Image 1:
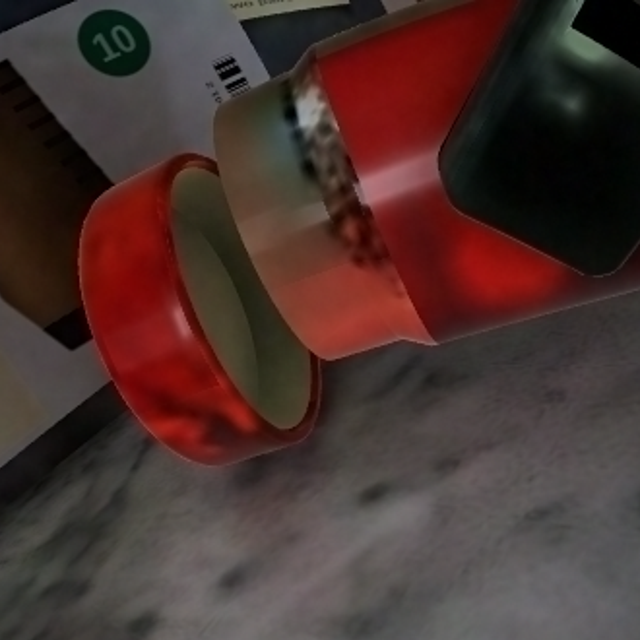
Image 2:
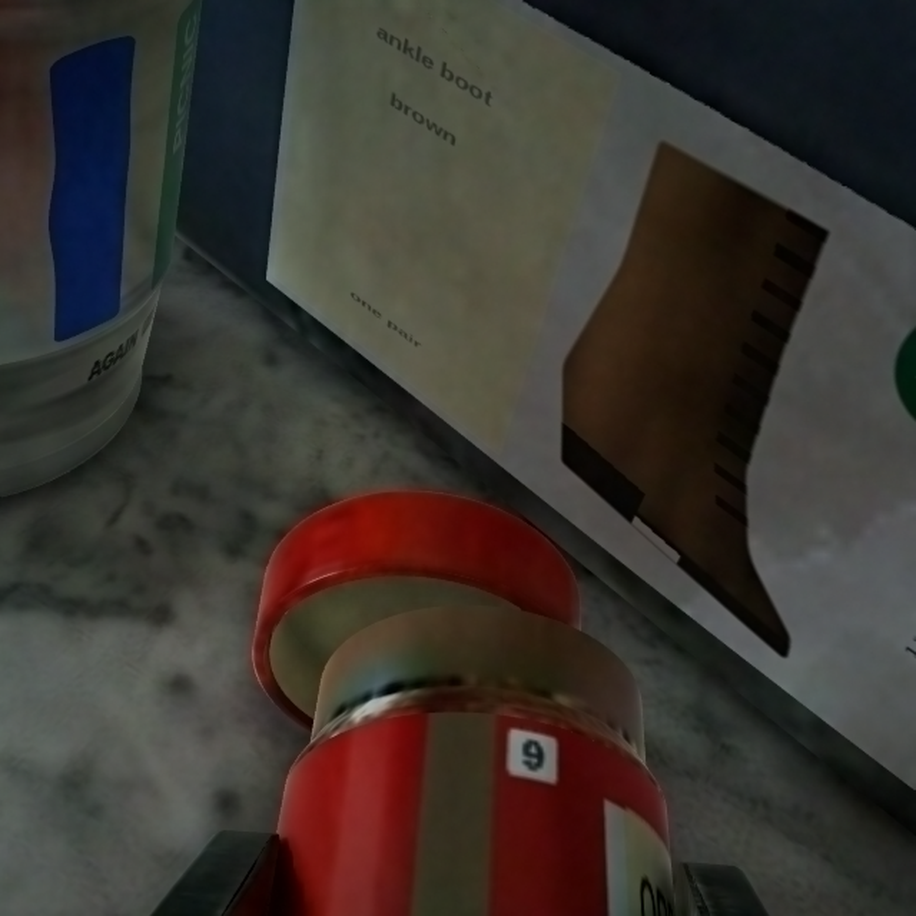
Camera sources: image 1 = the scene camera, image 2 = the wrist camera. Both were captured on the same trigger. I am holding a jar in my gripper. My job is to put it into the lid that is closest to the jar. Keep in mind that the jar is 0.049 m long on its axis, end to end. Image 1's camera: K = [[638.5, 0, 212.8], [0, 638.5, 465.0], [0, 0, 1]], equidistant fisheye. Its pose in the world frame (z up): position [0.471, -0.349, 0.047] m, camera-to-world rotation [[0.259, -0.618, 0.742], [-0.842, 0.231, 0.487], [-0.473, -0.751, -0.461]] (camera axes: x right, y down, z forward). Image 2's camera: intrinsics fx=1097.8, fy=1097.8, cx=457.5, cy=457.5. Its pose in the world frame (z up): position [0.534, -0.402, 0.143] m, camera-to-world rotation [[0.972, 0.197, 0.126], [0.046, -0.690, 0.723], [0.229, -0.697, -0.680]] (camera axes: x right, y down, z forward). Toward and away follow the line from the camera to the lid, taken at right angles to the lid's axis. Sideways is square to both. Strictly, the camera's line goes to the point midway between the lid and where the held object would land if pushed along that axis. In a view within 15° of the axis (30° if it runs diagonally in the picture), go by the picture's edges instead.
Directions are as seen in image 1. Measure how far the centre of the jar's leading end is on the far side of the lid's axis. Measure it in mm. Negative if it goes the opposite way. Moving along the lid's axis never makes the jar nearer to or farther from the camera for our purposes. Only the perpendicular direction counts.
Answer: 6.2
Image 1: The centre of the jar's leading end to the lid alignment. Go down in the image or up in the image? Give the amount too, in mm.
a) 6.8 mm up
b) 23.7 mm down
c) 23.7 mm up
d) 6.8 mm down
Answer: d
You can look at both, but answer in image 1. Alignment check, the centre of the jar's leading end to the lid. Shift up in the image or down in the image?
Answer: Down
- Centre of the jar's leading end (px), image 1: (289, 226)
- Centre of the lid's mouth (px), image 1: (255, 291)
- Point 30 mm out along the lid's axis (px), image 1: (460, 217)
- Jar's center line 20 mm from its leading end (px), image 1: (419, 178)
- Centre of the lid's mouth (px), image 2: (415, 675)
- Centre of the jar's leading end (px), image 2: (479, 706)
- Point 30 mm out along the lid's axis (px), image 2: (395, 897)
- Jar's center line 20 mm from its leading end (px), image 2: (471, 857)
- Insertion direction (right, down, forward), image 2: [0.05, -0.69, 0.72]
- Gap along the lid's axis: 6.4 mm
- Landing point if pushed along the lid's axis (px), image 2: (481, 664)
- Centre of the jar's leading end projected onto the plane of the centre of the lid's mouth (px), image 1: (250, 243)
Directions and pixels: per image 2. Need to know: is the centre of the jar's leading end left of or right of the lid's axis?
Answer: Right
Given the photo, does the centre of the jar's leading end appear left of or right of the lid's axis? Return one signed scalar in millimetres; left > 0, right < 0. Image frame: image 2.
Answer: -8.5
